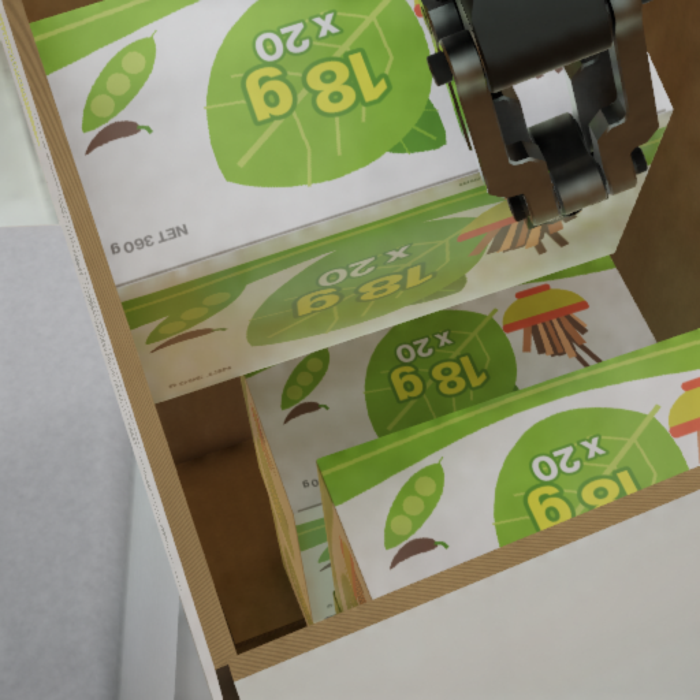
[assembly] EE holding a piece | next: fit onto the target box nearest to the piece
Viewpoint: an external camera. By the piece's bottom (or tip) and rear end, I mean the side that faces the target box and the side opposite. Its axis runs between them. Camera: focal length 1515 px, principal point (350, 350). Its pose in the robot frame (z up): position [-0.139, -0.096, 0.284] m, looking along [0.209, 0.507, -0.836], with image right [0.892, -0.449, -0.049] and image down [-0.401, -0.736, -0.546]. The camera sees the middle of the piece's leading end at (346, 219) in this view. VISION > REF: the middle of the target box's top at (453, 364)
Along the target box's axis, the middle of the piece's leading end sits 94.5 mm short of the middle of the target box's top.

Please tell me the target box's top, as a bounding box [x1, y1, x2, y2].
[232, 230, 684, 514]

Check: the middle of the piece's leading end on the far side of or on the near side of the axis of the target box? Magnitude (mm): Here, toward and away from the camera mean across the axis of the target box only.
Near side, 8.7 mm

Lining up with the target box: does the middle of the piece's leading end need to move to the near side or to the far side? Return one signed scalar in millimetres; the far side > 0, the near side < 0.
8.7

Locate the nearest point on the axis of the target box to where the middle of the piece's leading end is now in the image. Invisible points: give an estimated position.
(456, 191)

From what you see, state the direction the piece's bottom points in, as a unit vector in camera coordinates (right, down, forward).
[0.02, 0.30, 0.95]

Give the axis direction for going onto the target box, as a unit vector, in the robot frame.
[0.00, 0.00, -1.00]

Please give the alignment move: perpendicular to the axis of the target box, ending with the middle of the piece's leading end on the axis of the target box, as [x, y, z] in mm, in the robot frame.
[32.8, -6.6, 0.0]

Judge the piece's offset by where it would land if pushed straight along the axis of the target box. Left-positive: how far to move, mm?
-32.3 mm

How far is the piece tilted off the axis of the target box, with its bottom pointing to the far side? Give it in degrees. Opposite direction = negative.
15

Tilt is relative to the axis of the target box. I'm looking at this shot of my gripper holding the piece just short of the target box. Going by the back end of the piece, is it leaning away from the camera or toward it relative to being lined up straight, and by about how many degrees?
Toward the camera, 15°

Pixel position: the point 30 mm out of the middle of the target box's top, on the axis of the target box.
(454, 315)

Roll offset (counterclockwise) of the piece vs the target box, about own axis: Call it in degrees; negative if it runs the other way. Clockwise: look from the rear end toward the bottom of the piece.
0

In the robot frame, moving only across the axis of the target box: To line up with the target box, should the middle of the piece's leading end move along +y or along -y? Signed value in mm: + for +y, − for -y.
-6.6

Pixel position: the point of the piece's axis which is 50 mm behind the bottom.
(343, 144)

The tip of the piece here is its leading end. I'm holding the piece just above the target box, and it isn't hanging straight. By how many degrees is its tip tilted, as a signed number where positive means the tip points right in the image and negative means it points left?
-2°

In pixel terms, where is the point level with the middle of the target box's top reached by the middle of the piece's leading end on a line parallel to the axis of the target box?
(360, 389)

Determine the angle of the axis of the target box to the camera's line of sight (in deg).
33°

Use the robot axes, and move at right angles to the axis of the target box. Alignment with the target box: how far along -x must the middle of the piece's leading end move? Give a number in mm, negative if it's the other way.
-32.8
